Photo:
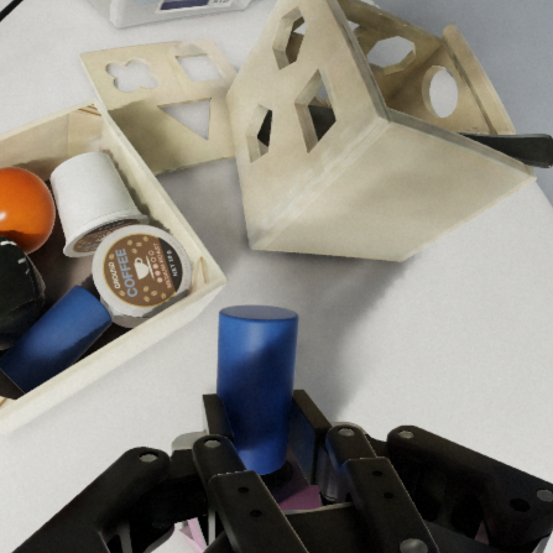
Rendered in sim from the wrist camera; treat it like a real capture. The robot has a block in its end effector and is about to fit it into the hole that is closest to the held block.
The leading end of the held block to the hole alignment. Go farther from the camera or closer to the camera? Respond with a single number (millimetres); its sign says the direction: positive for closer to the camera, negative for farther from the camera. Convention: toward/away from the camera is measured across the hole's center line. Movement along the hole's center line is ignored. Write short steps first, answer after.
Leading end at [249, 457], hole at [253, 476]
Gap along the axis ≈ 8.3 mm
Pushed straight in, it lands at [253, 474]
Its miss has a component of 2.4 px farther from the camera
Scale that way ≈ 1.26 px/mm
Offset = 2.4 / 1.26 = 1.9 mm
=> 1.9

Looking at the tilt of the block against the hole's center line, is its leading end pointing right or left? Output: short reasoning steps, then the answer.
Leading end at [249, 457]
50 mm back along its center line: [257, 338]
If it were straight, that would be at [222, 341]
The difference has a component of 35.0 px right
At about 2.71 px/mm, that's 35.0 / 2.71 = 12.9 mm
Its rear end leans asin(12.9 / 50) = 15° that way, so its leading end points left
=> Left

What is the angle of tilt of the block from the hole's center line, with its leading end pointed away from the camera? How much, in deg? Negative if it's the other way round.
1
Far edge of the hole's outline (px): [249, 458]
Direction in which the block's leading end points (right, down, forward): [-0.01, 0.98, 0.22]
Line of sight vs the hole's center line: 58 deg
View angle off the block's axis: 60 deg
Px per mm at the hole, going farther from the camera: 1.3
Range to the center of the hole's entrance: 18.5 cm
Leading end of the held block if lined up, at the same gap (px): [249, 459]
